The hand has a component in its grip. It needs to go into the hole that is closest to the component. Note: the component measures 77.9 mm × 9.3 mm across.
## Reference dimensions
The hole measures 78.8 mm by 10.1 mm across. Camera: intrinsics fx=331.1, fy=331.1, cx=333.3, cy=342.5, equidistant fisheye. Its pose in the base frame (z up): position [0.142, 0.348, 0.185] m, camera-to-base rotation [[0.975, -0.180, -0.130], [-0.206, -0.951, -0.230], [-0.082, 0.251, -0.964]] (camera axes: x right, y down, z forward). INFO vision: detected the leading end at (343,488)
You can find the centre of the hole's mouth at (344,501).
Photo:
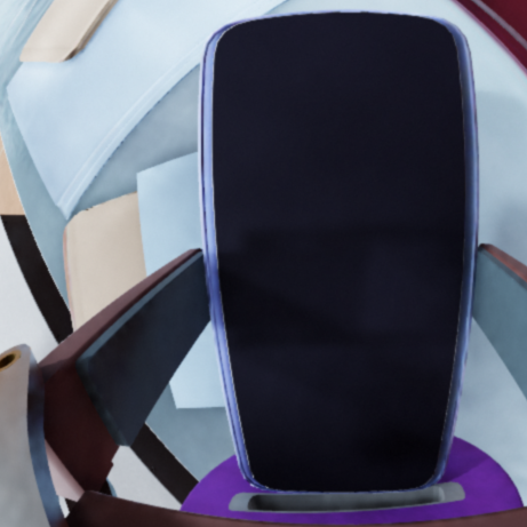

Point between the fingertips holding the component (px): (340,261)
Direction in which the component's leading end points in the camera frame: [0.02, 0.93, 0.36]
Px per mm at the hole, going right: 2.6
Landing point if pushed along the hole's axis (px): (344,498)
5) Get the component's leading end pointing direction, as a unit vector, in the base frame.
[-0.19, -0.97, -0.11]
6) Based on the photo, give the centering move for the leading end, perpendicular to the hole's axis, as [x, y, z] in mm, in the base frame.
[0.1, 0.0, 2.2]
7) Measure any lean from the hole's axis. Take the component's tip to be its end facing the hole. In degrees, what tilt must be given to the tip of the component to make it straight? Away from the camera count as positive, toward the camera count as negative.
-7.2°
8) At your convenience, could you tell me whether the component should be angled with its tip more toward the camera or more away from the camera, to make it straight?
Toward
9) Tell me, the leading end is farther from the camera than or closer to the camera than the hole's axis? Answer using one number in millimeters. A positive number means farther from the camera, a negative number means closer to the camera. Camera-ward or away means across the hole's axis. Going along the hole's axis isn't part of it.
2.2
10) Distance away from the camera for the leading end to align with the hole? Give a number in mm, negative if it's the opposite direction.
-2.2
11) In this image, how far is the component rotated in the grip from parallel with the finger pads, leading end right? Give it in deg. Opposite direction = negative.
0.0
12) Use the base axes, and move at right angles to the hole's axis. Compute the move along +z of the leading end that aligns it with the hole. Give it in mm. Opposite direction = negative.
2.2
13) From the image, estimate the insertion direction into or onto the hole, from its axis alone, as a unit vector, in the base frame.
[-0.11, -0.99, 0.00]
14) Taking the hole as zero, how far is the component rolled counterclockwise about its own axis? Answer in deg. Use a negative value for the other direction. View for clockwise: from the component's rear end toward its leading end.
1.4
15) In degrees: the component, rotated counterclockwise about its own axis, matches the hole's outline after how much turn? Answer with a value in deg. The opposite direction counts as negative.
-1.4
